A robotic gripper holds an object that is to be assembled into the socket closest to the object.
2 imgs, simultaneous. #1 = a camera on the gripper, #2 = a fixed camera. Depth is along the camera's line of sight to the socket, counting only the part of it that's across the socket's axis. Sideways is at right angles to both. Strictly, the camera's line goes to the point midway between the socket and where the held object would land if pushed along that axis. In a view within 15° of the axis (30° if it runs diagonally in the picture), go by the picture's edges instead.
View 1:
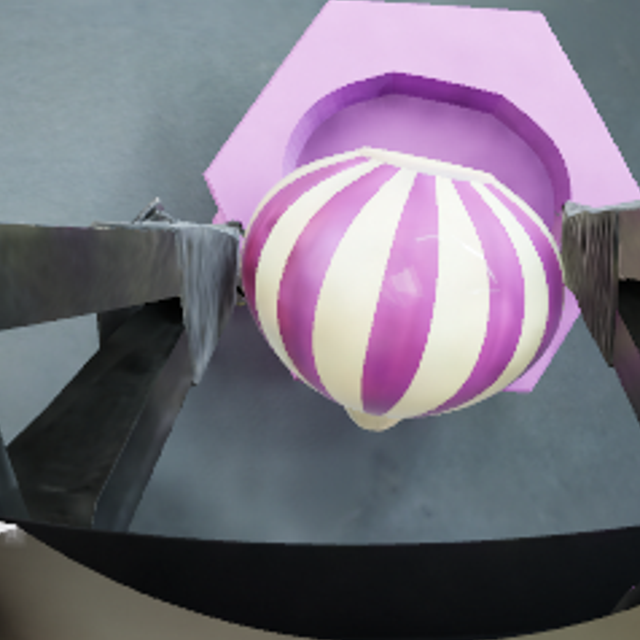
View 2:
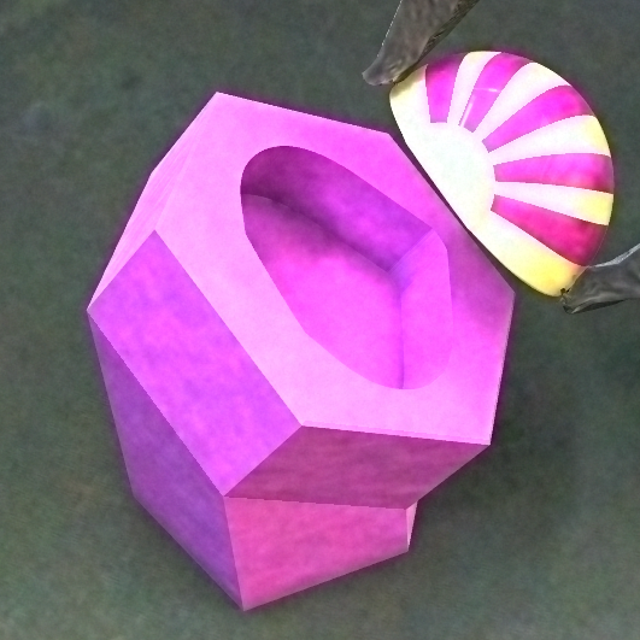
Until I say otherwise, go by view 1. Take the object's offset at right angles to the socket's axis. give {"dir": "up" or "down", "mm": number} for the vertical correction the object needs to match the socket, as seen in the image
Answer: {"dir": "up", "mm": 19}
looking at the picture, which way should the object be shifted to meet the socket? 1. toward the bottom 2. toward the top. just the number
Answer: 2
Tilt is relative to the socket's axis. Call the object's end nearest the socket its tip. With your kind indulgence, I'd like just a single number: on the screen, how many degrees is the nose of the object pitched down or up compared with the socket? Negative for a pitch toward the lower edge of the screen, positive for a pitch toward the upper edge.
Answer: +17°
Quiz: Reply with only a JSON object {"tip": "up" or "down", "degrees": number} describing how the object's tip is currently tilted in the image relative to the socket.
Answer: {"tip": "up", "degrees": 17}
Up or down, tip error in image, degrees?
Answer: Up 17°
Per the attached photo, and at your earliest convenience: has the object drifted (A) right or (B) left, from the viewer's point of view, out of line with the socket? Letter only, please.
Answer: B
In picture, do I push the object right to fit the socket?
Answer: Yes
